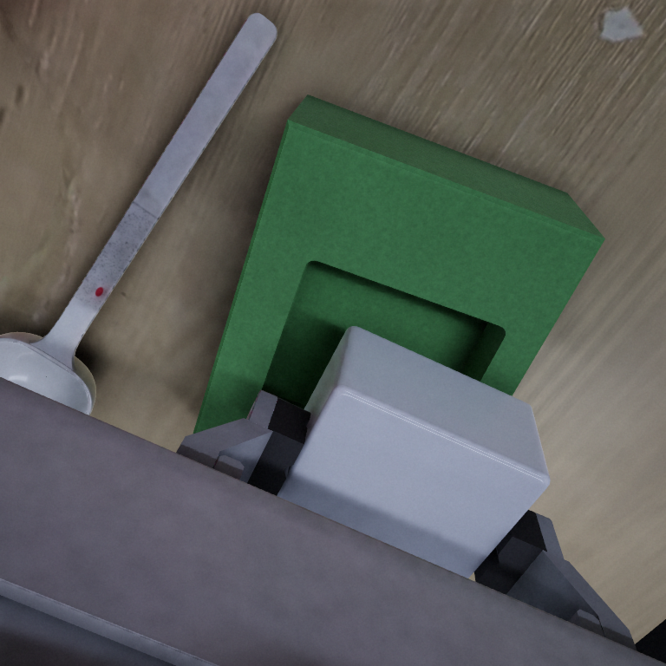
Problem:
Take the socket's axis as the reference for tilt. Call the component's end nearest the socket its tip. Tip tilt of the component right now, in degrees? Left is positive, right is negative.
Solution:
-2.4°

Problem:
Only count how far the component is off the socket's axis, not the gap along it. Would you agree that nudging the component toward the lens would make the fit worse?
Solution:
No

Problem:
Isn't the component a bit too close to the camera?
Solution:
No

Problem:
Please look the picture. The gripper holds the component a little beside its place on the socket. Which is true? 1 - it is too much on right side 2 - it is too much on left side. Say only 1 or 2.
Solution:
1

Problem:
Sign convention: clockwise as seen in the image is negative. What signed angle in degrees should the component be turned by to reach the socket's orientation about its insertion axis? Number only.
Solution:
4.8

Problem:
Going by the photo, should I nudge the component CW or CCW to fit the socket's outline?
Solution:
Nudge it 4.8° CCW.
